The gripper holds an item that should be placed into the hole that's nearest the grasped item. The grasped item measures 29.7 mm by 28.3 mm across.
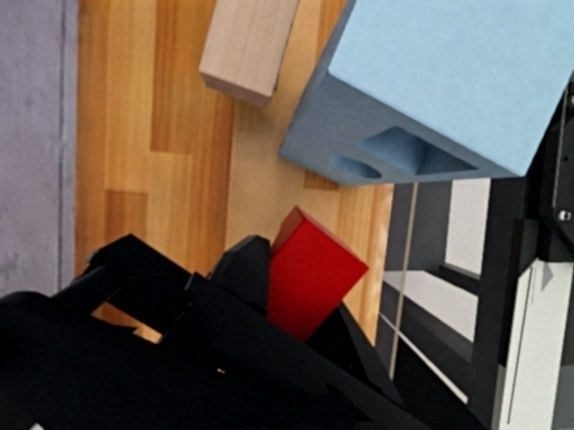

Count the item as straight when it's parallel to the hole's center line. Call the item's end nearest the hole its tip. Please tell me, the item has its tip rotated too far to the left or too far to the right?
Too far to the right.
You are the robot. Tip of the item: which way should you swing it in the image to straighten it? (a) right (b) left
b
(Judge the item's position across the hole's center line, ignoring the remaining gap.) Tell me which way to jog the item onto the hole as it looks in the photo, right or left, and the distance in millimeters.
Right, 15 millimeters
